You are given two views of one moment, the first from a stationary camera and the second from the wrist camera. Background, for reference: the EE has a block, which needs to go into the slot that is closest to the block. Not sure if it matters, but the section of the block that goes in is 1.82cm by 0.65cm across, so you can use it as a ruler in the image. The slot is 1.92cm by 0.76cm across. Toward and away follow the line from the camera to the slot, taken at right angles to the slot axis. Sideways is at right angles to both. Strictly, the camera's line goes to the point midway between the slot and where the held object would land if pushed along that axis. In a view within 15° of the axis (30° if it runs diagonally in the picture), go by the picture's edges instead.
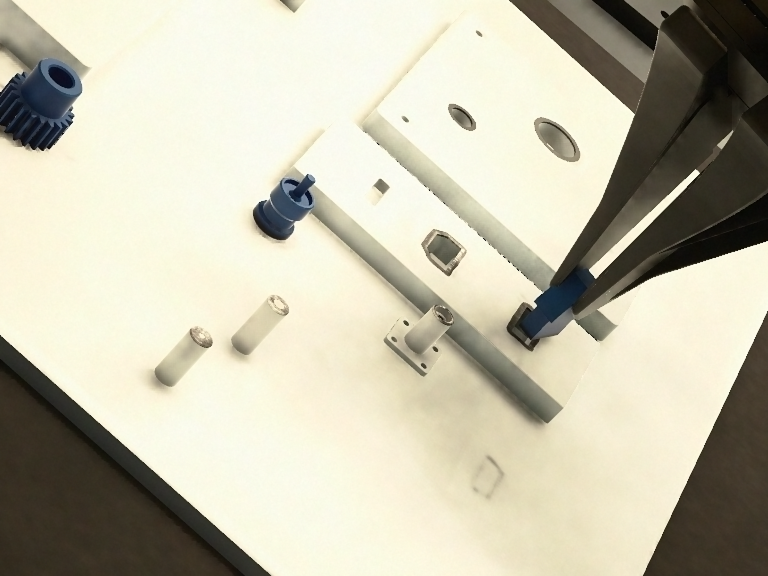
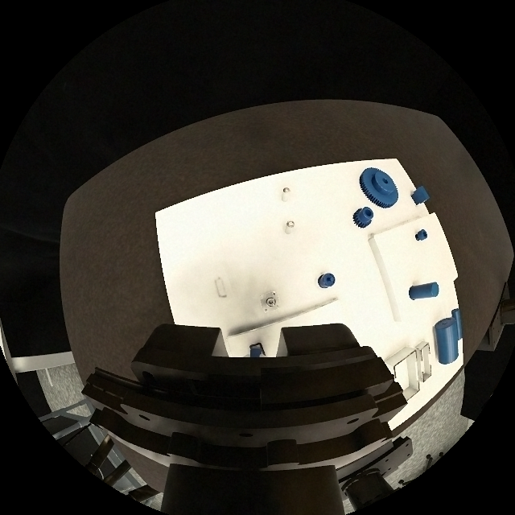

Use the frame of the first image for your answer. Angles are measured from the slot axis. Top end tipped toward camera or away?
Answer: away

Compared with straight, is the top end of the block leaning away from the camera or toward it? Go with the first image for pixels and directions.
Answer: Away

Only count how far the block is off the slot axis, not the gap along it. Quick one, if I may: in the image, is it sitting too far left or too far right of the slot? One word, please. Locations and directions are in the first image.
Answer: right

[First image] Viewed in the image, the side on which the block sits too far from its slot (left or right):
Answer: Right

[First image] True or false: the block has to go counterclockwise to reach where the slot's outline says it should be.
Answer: True.
